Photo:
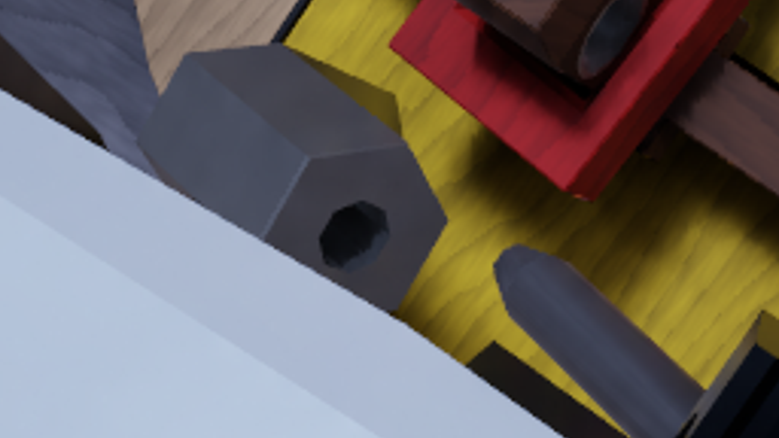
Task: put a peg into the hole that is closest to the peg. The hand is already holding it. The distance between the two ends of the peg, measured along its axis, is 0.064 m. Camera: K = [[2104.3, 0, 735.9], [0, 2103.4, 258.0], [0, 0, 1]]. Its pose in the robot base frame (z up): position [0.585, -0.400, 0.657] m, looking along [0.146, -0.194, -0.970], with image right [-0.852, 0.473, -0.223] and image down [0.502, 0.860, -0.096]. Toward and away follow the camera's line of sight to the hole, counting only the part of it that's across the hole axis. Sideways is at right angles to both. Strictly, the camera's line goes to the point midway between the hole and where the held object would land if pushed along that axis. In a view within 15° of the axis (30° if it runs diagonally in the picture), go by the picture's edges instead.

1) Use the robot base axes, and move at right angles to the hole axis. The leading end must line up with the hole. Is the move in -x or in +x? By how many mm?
7.1 mm +x

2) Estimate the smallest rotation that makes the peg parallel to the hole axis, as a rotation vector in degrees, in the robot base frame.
[6, 1, 4]

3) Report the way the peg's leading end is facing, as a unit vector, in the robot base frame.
[0.34, -0.85, -0.41]

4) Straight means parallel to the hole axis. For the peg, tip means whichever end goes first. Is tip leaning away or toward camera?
toward

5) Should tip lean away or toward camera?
away

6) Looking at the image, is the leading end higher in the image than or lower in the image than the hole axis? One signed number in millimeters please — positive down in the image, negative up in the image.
-8.0

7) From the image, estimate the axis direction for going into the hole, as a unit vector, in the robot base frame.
[0.40, -0.77, -0.50]

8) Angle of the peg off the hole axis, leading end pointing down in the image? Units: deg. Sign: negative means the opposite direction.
-4

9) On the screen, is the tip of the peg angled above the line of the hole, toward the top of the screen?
Yes

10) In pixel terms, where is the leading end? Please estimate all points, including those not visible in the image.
[510, 261]

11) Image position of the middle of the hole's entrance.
[354, 237]

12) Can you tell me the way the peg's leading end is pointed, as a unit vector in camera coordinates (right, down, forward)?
[-0.60, -0.52, 0.61]

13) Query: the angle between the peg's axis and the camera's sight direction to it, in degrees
48

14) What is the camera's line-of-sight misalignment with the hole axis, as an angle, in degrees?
38

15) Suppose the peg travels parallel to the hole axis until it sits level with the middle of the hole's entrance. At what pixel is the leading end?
[385, 161]

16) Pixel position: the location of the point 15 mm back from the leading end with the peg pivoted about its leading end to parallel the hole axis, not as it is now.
[595, 330]
